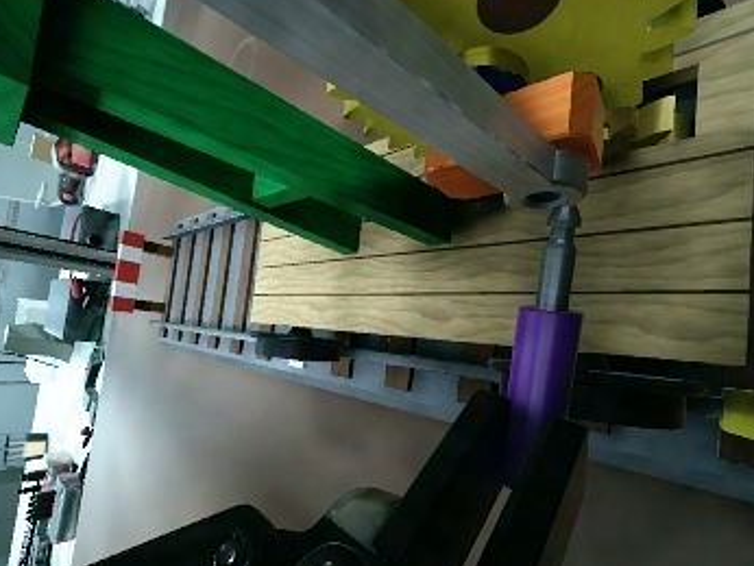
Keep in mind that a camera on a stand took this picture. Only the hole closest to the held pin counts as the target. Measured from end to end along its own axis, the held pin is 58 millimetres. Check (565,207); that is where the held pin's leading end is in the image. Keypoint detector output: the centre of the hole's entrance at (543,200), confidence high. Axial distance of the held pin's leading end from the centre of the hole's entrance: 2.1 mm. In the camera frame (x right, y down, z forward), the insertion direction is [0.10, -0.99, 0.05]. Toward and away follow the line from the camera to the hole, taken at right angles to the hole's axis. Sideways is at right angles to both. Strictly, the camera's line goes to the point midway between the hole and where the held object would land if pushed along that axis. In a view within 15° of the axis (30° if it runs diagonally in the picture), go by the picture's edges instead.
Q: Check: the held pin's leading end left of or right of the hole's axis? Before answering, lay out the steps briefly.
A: Leading end at (565,207), hole at (543,200)
Gap along the axis ≈ 2.1 mm
Pushed straight in, it lands at (566,196)
Its miss has a component of 23.0 px right
Scale that way ≈ 5.76 px/mm
Offset = 23.0 / 5.76 = 4.0 mm
Answer: Right
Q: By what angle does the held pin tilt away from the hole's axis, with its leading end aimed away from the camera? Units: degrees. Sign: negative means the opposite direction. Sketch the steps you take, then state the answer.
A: If it were straight, the held pin would be seen about 69° from end-on
It's seen about 81° from end-on
Its tail end leans 81 - 69 = 12° away from the camera, so its leading end points toward the camera
Answer: -12
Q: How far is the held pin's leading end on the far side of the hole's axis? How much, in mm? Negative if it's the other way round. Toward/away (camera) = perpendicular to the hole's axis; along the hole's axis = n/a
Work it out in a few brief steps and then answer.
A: Leading end at (565,207), hole at (543,200)
Gap along the axis ≈ 2.1 mm
Pushed straight in, it lands at (566,196)
Its miss has a component of 1.9 px toward the camera
Scale that way ≈ 2.0 px/mm
Offset = 1.9 / 2.0 = 1.0 mm
Answer: -1.0
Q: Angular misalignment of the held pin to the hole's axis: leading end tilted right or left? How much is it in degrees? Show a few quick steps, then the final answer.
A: Leading end at (565,207)
50 mm back along its center line: (530,449)
If it were straight, that would be at (547,473)
The difference has a component of 18.9 px left
At about 5.66 px/mm, that's 18.9 / 5.66 = 3.3 mm
Its tail end leans asin(3.3 / 50) = 4° that way, so its leading end points right
Answer: Right, 4°
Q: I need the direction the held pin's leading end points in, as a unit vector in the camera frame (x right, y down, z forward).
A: [0.06, -0.98, -0.16]
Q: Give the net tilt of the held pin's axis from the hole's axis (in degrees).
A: 12°
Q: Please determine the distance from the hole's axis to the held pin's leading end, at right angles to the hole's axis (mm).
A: 4.1 mm
